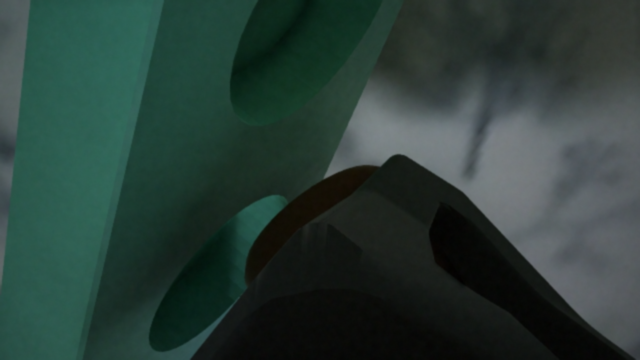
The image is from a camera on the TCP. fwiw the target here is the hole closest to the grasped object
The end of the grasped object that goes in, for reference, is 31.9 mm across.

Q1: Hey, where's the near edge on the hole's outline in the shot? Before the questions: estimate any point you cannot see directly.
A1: (191, 257)

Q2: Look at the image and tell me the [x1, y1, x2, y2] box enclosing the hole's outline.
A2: [149, 195, 288, 351]

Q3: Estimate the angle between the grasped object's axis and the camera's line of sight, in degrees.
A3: 69°

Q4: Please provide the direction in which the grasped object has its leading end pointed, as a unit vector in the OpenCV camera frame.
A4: [-0.58, -0.71, 0.40]

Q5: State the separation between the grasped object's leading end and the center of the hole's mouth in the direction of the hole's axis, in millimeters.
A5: 7 mm

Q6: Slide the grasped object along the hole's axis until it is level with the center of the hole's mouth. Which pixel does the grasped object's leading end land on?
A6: (287, 200)

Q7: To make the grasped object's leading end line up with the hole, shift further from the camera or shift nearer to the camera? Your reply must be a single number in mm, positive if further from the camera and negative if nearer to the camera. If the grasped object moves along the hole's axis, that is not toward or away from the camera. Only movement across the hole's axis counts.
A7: -1

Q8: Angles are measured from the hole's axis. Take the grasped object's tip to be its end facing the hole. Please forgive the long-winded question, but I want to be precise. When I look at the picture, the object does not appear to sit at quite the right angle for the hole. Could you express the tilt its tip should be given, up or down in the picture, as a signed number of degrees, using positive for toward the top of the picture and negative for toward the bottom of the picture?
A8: -13°

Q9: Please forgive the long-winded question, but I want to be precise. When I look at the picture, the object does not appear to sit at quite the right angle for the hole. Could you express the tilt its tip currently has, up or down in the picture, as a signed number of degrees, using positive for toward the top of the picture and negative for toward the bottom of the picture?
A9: +13°

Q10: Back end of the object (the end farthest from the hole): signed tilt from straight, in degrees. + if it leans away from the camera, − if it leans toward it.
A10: -6°

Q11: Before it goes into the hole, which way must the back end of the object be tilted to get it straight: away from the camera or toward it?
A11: The back end must be tilted 6° away from the camera.
